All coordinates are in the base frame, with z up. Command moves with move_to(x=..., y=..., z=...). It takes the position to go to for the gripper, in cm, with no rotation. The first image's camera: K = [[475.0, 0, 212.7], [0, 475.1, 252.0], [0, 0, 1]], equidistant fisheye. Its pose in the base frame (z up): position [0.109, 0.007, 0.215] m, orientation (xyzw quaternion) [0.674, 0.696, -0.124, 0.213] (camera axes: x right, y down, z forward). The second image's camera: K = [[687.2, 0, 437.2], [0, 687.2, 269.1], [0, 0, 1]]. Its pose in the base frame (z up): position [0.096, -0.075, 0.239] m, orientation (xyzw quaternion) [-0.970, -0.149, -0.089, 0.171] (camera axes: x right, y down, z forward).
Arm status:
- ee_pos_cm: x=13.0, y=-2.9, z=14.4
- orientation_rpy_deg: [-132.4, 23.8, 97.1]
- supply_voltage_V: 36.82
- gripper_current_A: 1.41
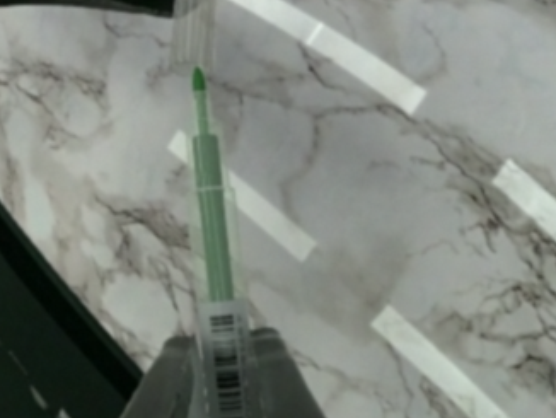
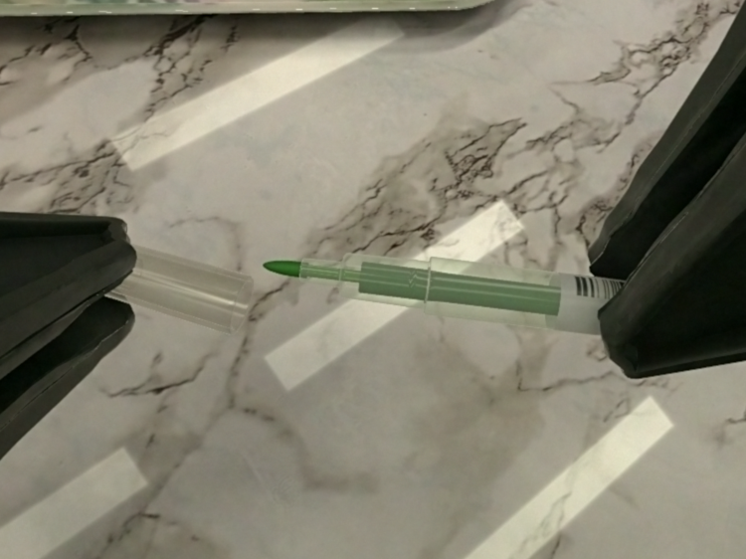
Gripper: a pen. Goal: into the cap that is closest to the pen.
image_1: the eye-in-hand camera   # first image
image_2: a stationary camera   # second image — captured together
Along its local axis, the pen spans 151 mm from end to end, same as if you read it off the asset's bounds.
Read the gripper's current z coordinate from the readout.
14.4 cm

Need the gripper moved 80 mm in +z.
move_to(x=13.0, y=-2.9, z=22.4)

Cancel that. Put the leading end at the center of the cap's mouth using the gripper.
move_to(x=12.8, y=-3.5, z=13.7)
